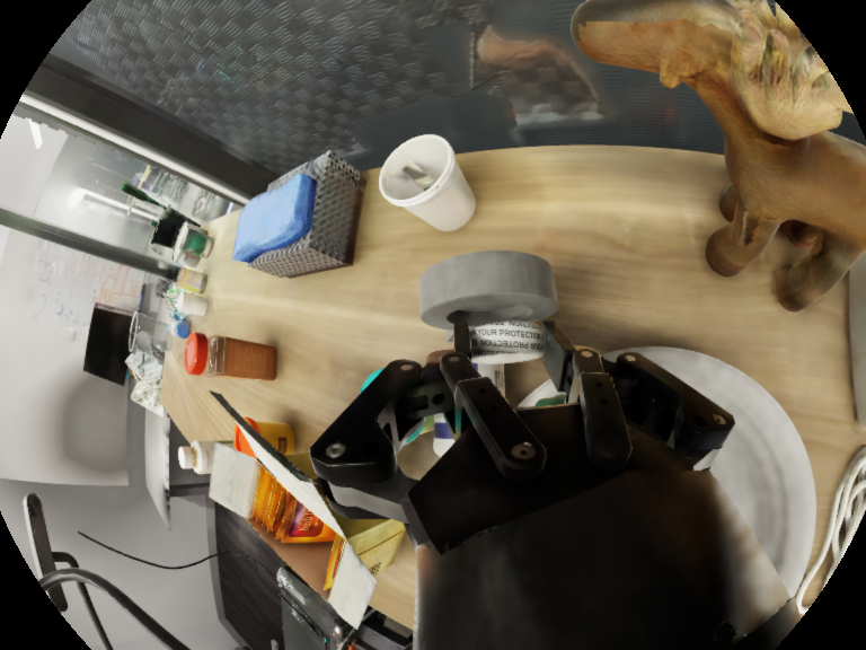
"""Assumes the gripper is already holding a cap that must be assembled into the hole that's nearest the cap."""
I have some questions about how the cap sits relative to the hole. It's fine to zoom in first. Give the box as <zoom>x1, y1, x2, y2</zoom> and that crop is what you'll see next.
<zoom>390, 260, 560, 430</zoom>
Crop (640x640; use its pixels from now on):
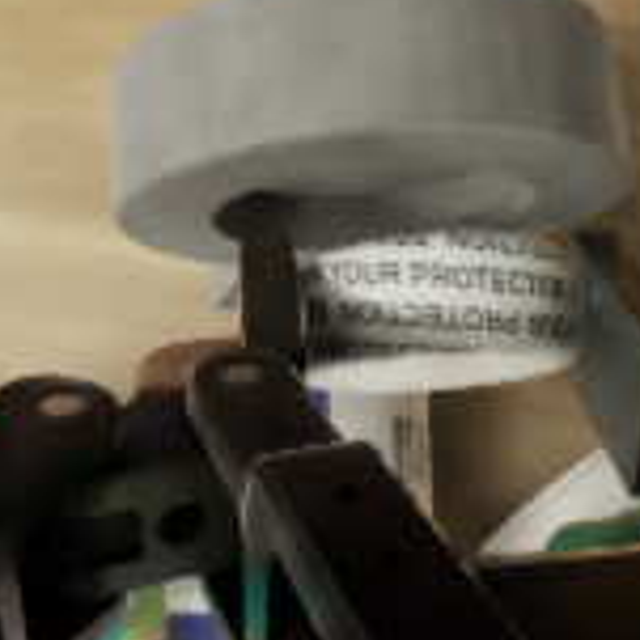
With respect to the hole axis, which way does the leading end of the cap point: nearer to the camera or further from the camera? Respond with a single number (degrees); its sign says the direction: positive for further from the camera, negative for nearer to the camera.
1
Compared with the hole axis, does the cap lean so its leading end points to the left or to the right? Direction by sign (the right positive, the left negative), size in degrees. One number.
0
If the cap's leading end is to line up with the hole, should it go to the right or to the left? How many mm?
left, 7 mm
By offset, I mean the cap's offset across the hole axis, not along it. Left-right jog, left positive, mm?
7 mm
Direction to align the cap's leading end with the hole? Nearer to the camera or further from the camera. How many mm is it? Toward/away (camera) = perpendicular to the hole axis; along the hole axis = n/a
Can't tell exactly from this view: somewhere between 8 mm nearer and 2 mm further. A closer look or another angle would help.
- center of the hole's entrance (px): (373, 213)
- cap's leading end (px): (429, 264)
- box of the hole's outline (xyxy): [211, 165, 535, 251]
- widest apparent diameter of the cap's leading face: 278 px
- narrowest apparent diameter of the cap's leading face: 63 px
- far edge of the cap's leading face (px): (429, 293)
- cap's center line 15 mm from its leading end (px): (438, 371)
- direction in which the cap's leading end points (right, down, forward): [-0.03, -0.97, 0.25]
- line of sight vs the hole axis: 76°
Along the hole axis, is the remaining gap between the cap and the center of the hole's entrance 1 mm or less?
no
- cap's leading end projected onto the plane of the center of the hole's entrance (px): (425, 212)
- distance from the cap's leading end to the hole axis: 7 mm
